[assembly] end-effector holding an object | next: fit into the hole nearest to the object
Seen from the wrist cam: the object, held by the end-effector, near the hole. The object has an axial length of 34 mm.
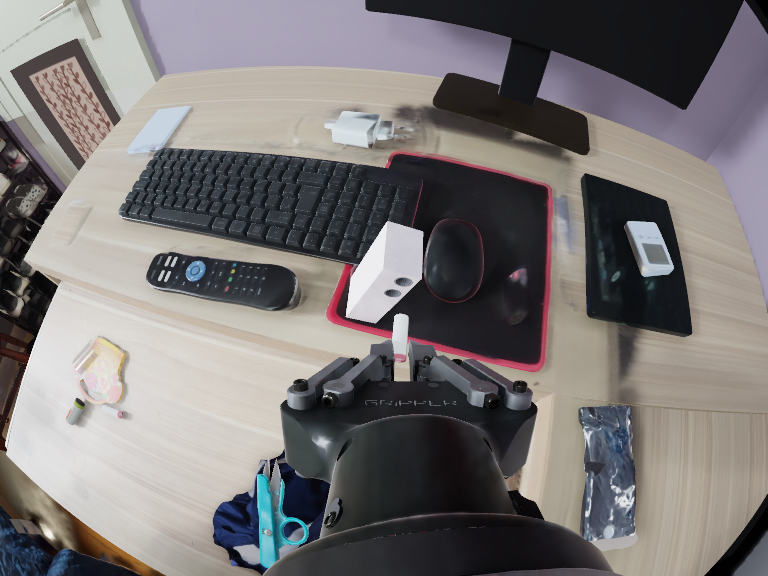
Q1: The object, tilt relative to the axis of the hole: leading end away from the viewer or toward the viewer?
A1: away
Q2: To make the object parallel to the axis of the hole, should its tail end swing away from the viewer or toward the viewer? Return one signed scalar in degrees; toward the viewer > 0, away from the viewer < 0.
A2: -7
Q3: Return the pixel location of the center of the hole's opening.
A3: (403, 282)
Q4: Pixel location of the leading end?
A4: (401, 315)
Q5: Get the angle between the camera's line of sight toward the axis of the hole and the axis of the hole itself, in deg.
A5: 62°
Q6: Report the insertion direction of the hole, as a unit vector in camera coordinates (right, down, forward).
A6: [0.08, -0.89, 0.45]
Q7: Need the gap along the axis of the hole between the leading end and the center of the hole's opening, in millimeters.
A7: 25.8 mm
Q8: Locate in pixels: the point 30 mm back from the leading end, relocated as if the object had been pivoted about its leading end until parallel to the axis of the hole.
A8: (398, 358)
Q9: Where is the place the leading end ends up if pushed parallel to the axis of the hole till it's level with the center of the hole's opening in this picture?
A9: (403, 282)
